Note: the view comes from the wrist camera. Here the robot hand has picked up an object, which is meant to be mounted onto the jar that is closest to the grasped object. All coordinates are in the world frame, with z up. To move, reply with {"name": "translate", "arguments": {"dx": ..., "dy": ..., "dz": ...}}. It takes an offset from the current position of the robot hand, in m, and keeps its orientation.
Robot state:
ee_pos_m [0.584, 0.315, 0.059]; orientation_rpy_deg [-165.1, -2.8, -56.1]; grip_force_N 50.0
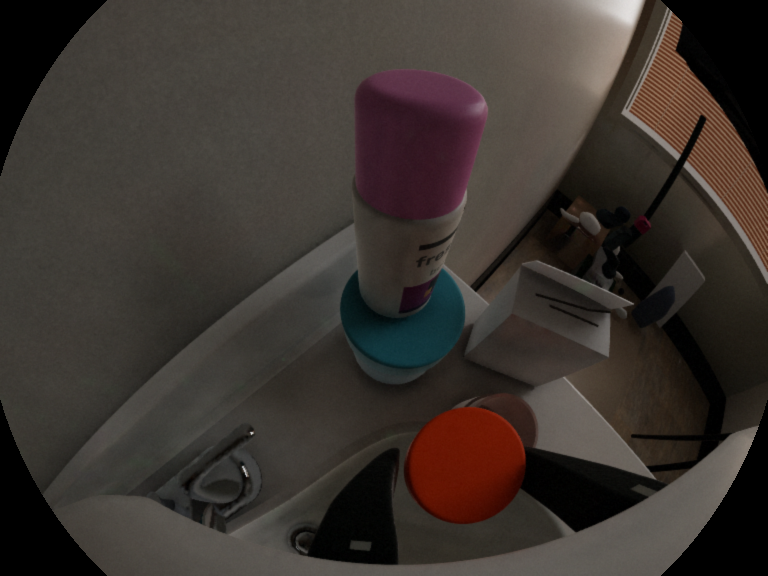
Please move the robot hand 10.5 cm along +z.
{"name": "translate", "arguments": {"dx": 0.000, "dy": 0.000, "dz": 0.105}}
